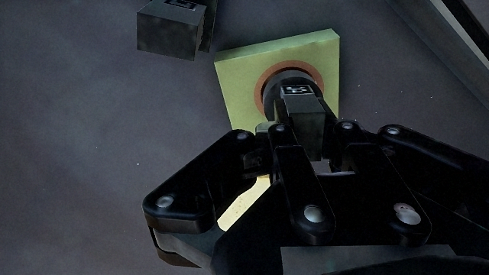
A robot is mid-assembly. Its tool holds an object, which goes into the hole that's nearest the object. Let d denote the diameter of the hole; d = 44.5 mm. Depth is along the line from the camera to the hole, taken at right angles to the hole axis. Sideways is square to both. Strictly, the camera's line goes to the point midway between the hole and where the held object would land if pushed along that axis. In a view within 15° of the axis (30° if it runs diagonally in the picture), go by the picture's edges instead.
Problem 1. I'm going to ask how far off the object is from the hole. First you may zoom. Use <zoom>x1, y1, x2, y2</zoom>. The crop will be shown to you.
<zoom>190, 40, 380, 230</zoom>
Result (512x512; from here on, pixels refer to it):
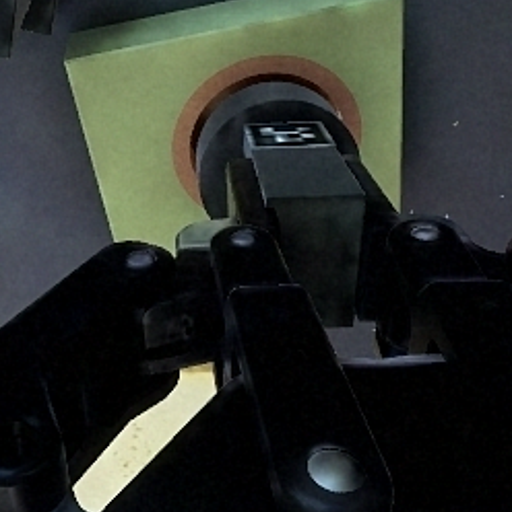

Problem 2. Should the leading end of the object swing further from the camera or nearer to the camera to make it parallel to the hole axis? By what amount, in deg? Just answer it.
Nearer, 10 degrees

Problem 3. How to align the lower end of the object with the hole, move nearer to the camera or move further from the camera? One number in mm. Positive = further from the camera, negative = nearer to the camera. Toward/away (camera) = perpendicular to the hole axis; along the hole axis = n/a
+0.3

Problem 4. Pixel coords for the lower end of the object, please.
(270,155)

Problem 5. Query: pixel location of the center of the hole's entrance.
(266,146)

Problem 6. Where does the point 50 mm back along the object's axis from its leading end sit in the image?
(298,229)

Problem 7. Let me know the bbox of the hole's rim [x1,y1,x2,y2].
[189, 72, 343, 210]

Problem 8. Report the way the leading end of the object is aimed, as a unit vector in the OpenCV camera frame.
[0.03, -0.46, 0.89]

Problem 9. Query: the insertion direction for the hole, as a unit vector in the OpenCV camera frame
[-0.02, -0.60, 0.80]

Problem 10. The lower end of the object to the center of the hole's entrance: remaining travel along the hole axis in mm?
6.4 mm

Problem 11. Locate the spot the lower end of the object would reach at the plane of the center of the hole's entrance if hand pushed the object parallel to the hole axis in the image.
(267,145)

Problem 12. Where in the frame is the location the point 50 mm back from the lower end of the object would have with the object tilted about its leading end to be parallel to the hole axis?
(305,261)
